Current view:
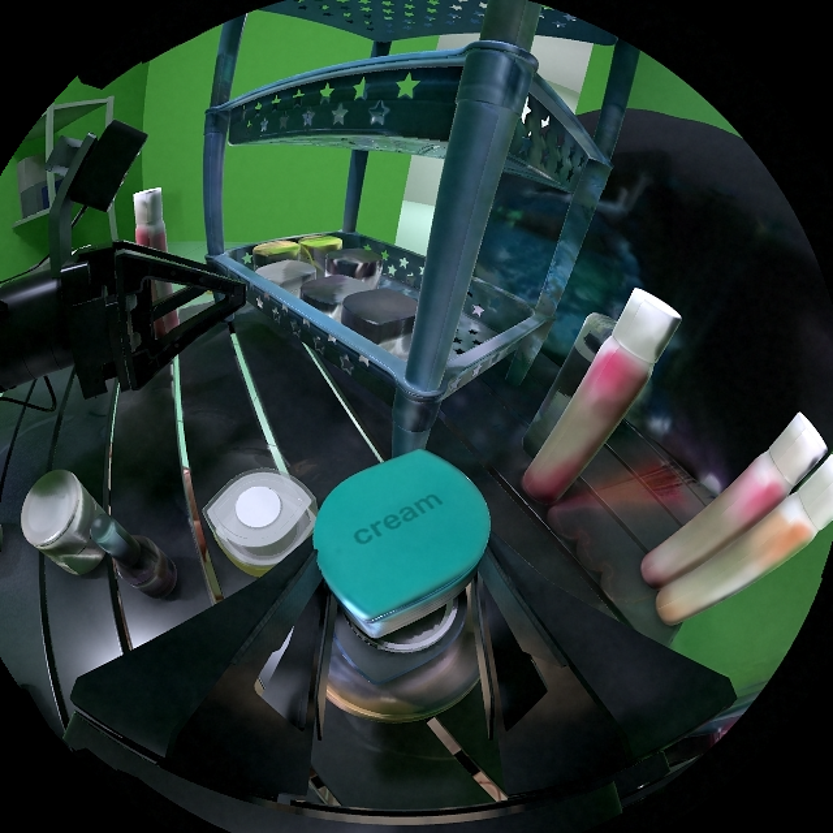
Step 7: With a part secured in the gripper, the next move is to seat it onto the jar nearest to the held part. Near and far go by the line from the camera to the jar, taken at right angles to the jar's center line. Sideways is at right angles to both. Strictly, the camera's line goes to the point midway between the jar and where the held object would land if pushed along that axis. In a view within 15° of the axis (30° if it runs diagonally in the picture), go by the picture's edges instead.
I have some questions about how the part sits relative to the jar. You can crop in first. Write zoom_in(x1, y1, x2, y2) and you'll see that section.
zoom_in(240, 430, 530, 720)
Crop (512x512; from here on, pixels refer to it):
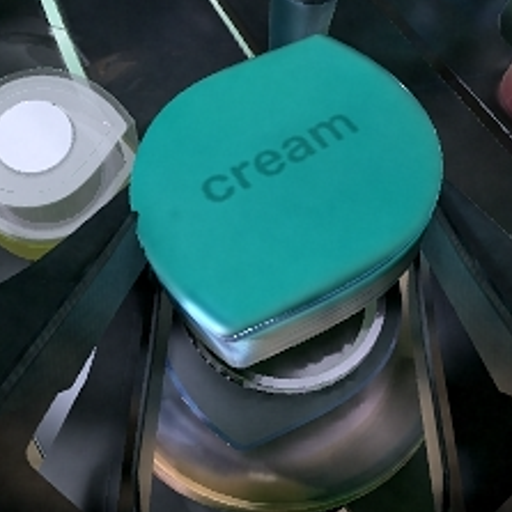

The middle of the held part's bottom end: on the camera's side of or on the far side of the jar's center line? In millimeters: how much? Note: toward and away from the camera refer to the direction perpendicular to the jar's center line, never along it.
Far side, 12.1 mm

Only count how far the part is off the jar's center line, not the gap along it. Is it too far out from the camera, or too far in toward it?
Too far out from the camera, 12.1 mm.

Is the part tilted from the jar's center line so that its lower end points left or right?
Right

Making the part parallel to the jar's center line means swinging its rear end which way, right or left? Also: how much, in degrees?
Right, 12.9°

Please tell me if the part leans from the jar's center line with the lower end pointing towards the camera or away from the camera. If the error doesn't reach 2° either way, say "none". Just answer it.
Towards

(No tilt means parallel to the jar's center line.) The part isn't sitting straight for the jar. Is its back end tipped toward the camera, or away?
Away
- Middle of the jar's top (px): x=287, y=289
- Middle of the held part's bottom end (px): x=287, y=206
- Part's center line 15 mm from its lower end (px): x=284, y=155
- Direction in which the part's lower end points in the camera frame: [0.00, 0.81, 0.59]
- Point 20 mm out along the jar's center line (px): x=307, y=254
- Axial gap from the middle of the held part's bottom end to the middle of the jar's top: 6.7 mm
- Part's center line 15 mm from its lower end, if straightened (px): x=302, y=167
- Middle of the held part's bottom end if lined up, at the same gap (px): x=293, y=279
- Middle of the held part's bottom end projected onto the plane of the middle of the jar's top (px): x=282, y=220
